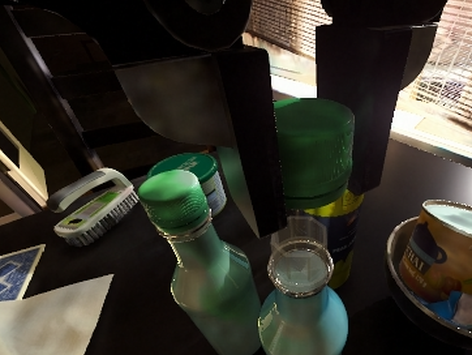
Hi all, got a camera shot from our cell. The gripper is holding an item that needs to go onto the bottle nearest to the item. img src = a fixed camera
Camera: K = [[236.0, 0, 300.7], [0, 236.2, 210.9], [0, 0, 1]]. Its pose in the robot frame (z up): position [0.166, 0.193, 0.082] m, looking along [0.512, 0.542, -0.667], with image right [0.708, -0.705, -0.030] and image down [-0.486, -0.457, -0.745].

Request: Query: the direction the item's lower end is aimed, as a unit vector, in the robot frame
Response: [0.01, -0.01, -1.00]
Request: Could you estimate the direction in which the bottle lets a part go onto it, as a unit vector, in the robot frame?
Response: [0.00, 0.00, -1.00]
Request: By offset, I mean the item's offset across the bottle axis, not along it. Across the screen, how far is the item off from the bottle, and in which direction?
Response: 2 mm to the right
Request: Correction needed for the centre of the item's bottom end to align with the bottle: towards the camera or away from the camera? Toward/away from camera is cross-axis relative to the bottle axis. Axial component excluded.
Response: away
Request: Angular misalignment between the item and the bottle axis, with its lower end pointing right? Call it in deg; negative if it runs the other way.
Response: +1
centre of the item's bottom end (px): (303, 181)
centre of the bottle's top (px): (299, 234)
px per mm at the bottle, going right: 2.8
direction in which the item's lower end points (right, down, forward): [0.04, 0.74, 0.67]
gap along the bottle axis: 23 mm
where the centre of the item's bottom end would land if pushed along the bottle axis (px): (304, 236)
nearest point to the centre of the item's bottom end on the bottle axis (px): (296, 179)
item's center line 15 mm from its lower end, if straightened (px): (301, 129)
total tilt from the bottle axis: 1°
